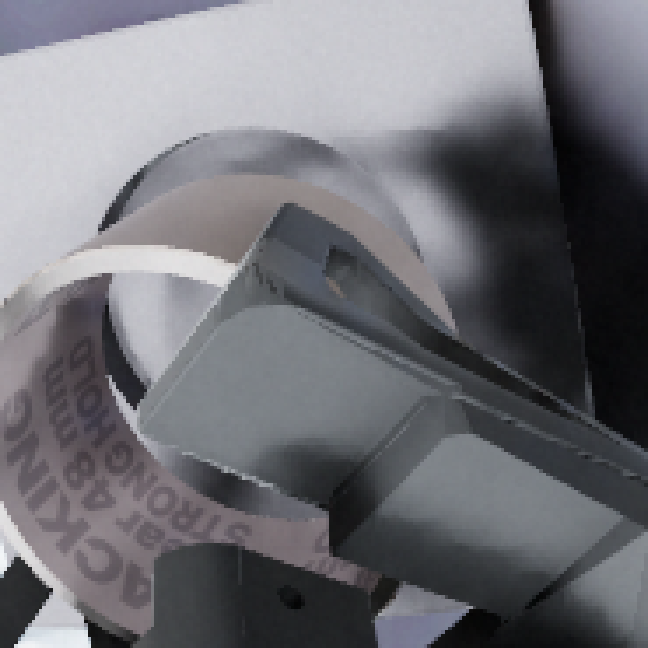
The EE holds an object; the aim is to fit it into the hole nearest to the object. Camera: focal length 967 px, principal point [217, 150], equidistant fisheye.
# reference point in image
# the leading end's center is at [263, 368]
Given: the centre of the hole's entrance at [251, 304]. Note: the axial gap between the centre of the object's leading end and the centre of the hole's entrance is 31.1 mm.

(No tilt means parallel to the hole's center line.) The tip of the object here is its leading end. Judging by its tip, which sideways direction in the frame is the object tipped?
Right

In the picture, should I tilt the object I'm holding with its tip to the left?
Yes

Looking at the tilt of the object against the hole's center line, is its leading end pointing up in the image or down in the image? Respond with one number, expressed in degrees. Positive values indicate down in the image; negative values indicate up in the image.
-8.8

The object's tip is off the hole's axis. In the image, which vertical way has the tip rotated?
Up

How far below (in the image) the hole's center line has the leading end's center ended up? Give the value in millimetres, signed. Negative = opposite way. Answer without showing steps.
6.4
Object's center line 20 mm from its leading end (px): [230, 410]
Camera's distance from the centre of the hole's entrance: 23.4 cm
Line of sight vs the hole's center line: 17.5°
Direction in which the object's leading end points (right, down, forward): [0.36, -0.21, 0.91]
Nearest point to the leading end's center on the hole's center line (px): [220, 336]
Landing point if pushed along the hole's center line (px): [289, 331]
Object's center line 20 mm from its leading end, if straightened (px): [243, 397]
